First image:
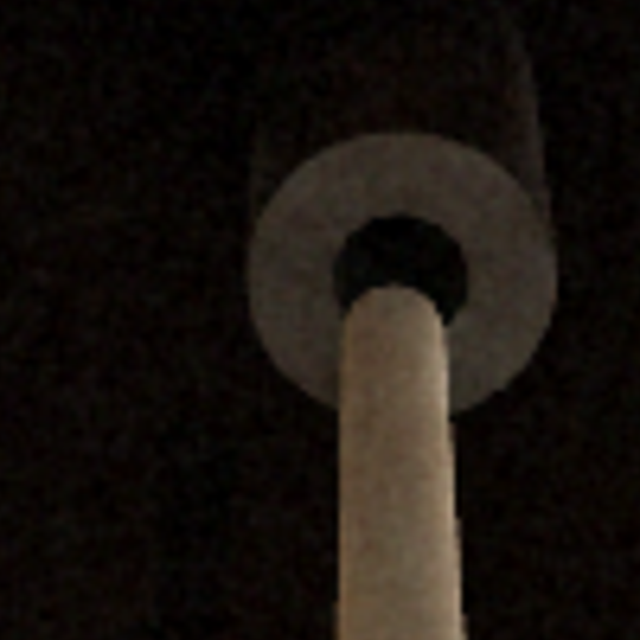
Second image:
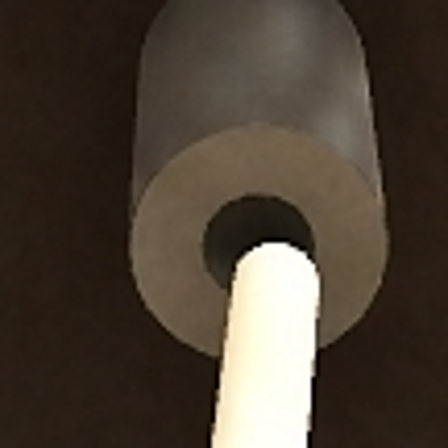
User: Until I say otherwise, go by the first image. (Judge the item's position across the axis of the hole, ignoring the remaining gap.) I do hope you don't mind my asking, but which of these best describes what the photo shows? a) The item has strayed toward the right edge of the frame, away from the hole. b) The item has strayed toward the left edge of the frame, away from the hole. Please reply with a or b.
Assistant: b
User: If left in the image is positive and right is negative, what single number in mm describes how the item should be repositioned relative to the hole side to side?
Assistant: -0.7 mm
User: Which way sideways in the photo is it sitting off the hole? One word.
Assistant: left
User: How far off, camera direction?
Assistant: 1.4 mm too far from the camera.
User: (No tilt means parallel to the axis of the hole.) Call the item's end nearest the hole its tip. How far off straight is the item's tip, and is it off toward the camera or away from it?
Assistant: 4°, away from the camera
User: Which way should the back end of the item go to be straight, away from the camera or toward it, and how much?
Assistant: Away from the camera, 4 degrees.
